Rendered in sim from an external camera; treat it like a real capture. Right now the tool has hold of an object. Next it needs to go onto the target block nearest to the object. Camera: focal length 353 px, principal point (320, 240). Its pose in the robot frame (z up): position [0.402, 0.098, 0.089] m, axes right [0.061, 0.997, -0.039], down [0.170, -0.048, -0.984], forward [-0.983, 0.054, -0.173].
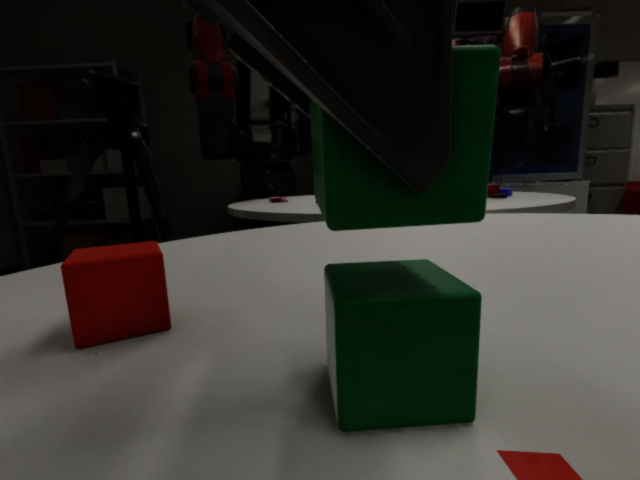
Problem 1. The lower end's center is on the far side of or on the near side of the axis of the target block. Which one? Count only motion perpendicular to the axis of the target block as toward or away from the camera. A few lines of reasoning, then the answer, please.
Lower end at (386, 210), target block at (390, 274)
Gap along the axis ≈ 26.0 mm
Pushed straight on, it lands at (386, 278)
Its miss has a component of 3.6 px to the near side
Scale that way ≈ 0.71 px/mm
Offset = 3.6 / 0.71 = 5.1 mm
Final answer: Near side

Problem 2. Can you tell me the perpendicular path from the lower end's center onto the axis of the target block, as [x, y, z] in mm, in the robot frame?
[-4.5, 2.6, 0.0]

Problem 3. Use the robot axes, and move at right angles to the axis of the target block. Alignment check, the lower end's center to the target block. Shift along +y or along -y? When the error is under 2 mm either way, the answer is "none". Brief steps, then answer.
Move right ≈ 1.4 mm, along [0.25, 0.97, 0.00]
Move to the far side ≈ 5.0 mm, along [-0.97, 0.25, 0.00]
y: 1.4 × 0.97 + 5.0 × 0.25 = 2.6 mm
Final answer: +y

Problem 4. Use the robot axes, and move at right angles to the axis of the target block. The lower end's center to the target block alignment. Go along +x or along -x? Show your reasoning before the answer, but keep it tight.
Move right ≈ 1.4 mm, along [0.25, 0.97, 0.00]
Move to the far side ≈ 5.0 mm, along [-0.97, 0.25, 0.00]
x: 1.4 × 0.25 + 5.0 × -0.97 = -4.5 mm
Final answer: -x

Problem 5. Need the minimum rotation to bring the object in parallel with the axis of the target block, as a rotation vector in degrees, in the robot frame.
[-1, -8, 0]

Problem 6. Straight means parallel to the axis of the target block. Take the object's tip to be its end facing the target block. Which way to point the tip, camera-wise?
Toward the camera.

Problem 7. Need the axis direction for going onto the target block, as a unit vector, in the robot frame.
[0.00, 0.00, -1.00]

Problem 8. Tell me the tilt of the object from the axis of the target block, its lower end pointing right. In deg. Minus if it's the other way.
-1

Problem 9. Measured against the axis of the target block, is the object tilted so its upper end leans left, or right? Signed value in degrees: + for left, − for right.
-1
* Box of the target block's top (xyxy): [324, 257, 482, 298]
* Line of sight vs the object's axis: 77°
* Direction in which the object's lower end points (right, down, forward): [0.04, 0.95, 0.31]
